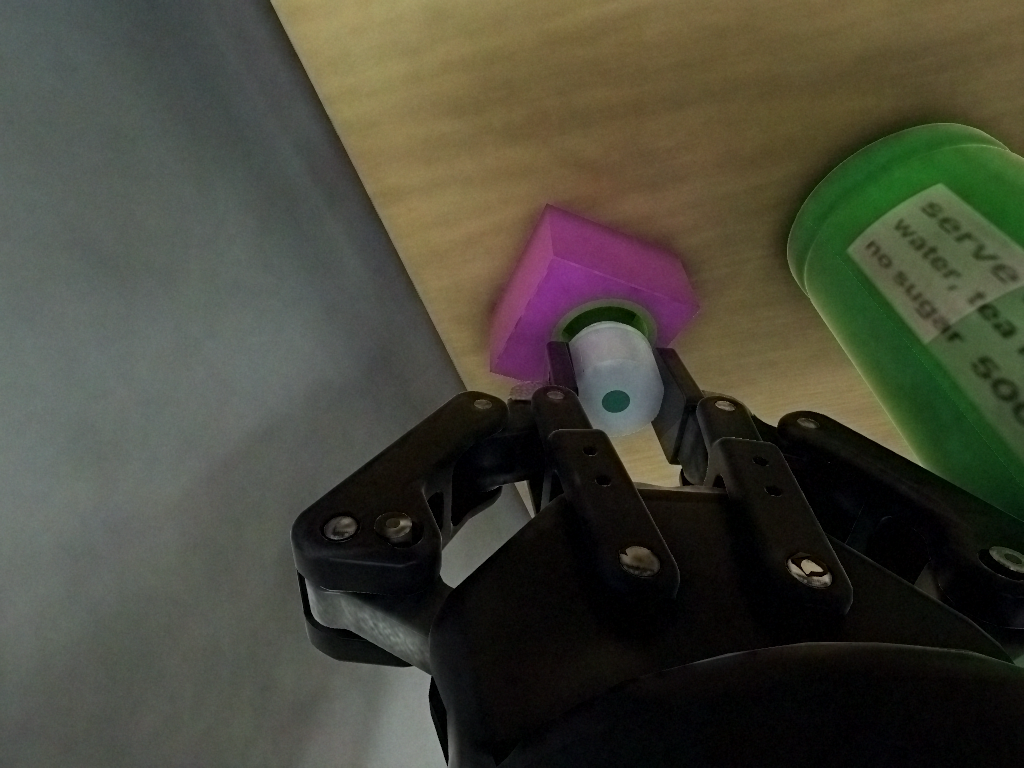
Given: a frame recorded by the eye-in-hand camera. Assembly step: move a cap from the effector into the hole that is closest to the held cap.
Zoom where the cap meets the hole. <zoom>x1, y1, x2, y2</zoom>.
<zoom>480, 270, 700, 490</zoom>
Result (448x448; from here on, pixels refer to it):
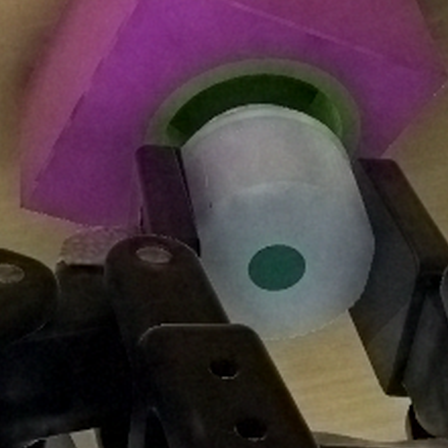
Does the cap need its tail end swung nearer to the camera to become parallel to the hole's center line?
no
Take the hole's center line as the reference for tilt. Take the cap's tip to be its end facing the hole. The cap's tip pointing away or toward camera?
away
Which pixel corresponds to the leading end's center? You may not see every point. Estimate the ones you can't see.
(254,169)
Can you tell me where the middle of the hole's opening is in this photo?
(250,144)
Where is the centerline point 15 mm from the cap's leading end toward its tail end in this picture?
(265,217)
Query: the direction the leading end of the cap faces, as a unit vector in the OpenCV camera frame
[0.04, -0.57, 0.82]
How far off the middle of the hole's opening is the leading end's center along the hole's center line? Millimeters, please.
5.7 mm
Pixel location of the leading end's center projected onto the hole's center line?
(255,166)
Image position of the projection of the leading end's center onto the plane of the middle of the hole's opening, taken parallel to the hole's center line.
(250,146)
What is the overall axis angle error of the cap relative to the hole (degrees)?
13 degrees
